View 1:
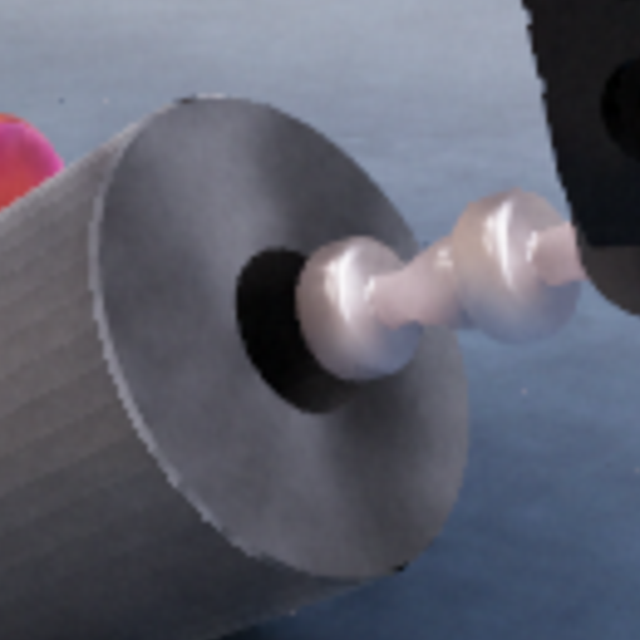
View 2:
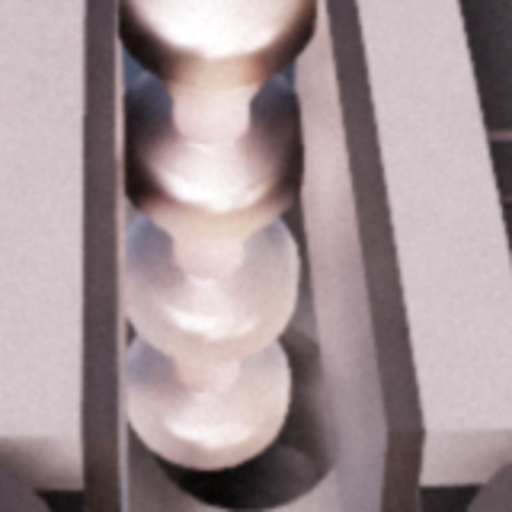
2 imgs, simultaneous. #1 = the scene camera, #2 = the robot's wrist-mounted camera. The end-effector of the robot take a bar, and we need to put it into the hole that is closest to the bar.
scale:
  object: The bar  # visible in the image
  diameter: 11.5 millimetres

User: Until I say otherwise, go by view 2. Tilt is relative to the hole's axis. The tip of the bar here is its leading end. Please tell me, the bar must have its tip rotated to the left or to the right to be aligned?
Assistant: To the right.
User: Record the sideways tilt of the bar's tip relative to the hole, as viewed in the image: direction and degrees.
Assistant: Left, 4°
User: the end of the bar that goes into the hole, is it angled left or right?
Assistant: left
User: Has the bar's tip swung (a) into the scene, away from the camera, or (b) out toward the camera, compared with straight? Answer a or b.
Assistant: b
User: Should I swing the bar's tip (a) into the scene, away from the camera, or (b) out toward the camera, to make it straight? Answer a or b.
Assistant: a
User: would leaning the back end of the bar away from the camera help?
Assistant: no
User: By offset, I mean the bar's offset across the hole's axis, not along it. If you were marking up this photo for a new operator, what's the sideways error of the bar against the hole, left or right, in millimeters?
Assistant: Left, 2.6 mm
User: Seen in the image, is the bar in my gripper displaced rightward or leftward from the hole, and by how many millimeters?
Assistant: Leftward, 2.6 mm
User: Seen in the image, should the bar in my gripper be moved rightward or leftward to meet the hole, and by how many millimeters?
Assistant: Rightward, 2.6 mm
